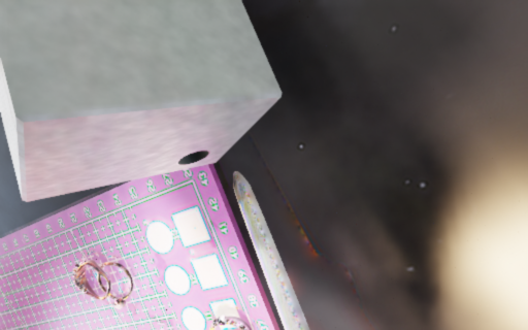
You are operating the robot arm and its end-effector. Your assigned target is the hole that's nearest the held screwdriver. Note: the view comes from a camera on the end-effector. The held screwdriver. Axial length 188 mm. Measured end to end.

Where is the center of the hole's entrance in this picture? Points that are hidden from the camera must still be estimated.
(193, 157)
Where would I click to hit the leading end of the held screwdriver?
(235, 171)
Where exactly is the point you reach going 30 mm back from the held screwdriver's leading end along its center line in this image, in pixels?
(284, 303)
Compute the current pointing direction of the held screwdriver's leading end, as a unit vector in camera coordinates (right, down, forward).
[-0.35, -0.85, 0.39]
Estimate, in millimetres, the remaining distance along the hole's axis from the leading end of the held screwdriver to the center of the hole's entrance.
6.7 mm
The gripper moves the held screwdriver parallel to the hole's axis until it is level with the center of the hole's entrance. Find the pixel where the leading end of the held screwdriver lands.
(225, 145)
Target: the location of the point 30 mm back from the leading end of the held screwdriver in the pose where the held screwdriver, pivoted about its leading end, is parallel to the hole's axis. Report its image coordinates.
(286, 301)
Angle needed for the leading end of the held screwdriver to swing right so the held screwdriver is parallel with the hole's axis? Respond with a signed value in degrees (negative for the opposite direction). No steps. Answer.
-1.2
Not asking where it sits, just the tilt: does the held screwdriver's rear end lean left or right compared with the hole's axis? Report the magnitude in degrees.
left, 1.2 degrees
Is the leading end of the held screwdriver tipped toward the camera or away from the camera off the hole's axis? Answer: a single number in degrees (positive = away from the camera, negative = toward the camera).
+10.7
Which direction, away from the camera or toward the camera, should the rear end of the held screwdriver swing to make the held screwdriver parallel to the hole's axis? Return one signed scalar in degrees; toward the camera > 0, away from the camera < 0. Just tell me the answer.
-10.7
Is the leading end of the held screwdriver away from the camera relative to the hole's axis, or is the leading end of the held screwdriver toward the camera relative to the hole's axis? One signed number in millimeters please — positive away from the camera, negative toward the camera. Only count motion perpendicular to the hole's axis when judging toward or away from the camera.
-0.9
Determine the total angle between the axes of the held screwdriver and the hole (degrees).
10.8 degrees
